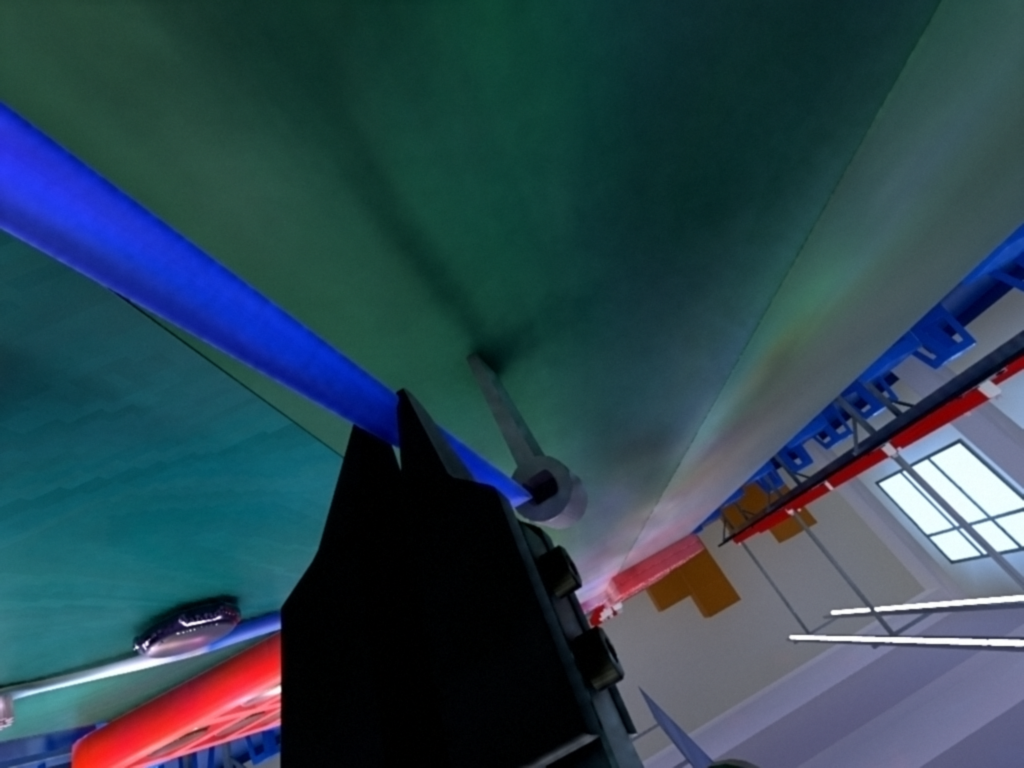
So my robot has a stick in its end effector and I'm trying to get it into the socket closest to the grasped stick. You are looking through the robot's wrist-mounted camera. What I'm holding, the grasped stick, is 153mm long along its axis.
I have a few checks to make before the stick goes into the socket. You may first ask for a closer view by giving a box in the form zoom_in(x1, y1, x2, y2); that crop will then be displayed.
zoom_in(460, 440, 570, 550)
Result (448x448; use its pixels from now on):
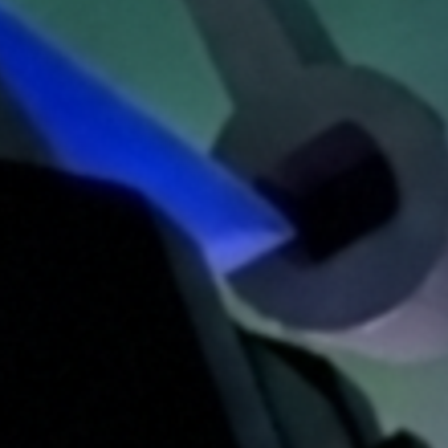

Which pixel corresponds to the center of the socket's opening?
(324, 194)

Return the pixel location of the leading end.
(252, 254)

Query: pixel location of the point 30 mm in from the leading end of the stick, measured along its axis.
(115, 166)

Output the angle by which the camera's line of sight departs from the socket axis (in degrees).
19°

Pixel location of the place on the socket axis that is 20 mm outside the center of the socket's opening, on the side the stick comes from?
(245, 149)

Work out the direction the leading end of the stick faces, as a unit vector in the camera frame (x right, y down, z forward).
[0.33, 0.42, 0.85]

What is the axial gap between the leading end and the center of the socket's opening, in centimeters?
0.24 cm

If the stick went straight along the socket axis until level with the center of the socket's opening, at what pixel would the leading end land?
(261, 258)

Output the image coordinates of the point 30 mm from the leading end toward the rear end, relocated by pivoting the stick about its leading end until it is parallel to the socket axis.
(108, 194)

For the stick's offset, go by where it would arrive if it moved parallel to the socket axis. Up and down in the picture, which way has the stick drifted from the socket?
Down

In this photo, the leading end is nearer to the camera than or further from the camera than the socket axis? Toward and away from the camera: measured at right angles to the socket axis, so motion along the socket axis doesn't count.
further

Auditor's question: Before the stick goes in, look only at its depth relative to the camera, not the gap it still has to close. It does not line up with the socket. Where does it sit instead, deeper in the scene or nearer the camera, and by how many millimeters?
Deeper in the scene, 2.7 mm

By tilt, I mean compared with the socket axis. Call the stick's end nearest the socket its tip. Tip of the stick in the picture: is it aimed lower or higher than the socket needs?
lower

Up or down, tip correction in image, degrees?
Up 4°
